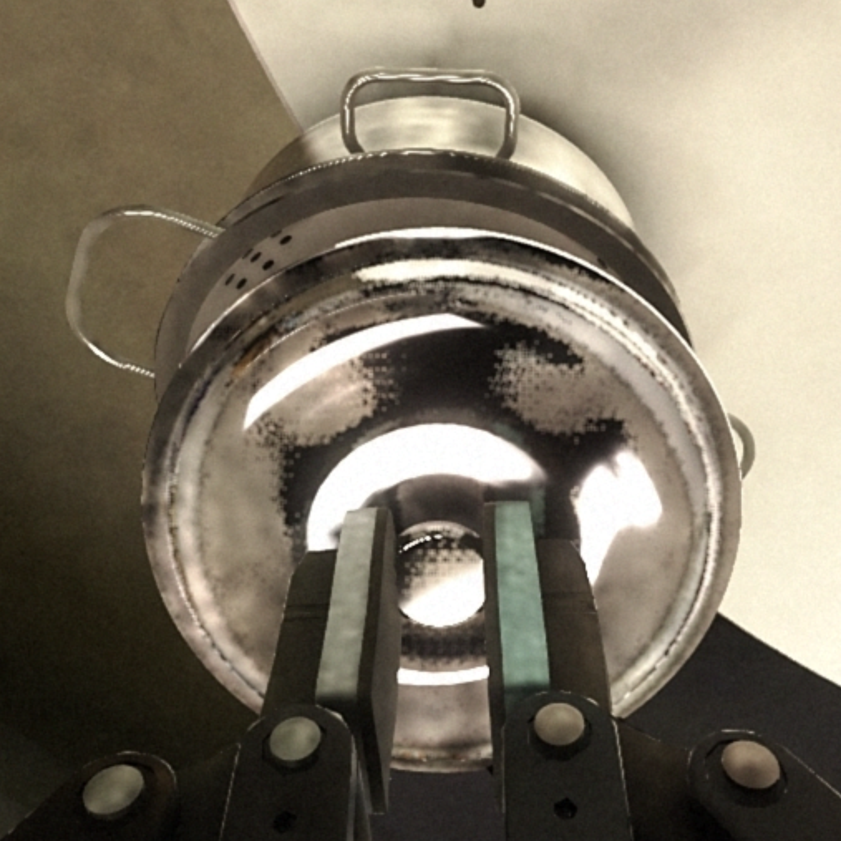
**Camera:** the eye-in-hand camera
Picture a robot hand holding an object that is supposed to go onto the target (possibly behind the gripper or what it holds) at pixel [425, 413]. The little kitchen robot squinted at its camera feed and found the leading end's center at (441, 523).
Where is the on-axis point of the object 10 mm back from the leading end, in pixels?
(440, 553)

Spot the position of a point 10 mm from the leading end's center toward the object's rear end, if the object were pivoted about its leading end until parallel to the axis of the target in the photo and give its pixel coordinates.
(439, 571)

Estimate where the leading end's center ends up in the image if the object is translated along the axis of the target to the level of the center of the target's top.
(447, 406)

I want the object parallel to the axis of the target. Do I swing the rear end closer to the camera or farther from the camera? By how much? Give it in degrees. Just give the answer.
21° farther

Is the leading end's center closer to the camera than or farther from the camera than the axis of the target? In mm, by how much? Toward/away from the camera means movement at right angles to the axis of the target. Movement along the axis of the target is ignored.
2 mm closer

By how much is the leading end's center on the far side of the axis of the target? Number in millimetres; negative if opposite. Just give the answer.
-2

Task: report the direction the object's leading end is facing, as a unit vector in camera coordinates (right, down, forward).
[0.01, -0.32, 0.95]

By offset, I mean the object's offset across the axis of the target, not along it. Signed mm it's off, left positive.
-4 mm

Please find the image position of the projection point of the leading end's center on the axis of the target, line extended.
(416, 529)

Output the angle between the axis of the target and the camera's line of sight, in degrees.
42

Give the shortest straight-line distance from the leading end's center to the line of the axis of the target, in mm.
4
